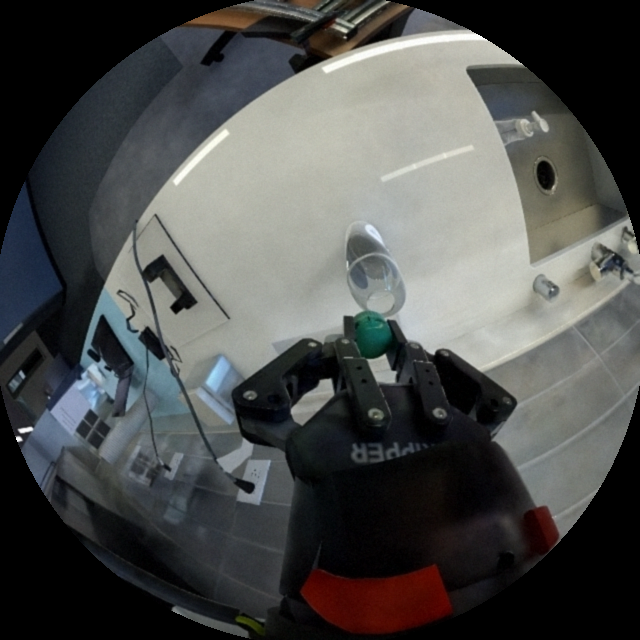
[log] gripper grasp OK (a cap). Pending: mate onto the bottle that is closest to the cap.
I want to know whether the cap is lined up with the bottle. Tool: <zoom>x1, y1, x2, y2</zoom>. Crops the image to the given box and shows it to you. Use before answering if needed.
<zoom>330, 270, 430, 370</zoom>
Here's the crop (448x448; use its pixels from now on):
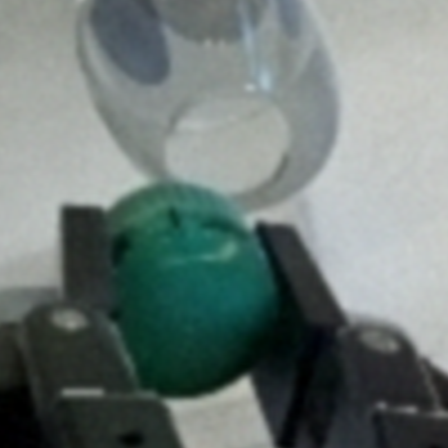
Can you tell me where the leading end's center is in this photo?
[169, 264]
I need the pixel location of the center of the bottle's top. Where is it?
[226, 142]
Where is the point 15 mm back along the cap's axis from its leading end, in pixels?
[183, 303]
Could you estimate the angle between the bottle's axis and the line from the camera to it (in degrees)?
30
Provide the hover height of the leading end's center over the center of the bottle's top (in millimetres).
29.1
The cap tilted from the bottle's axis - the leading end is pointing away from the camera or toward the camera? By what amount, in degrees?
11° away
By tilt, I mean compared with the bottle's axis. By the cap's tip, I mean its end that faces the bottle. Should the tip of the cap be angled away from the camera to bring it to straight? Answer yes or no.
no
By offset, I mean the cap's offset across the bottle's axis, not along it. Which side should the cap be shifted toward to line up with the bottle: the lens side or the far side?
the lens side
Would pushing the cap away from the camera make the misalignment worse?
Yes
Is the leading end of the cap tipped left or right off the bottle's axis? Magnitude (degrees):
7° left
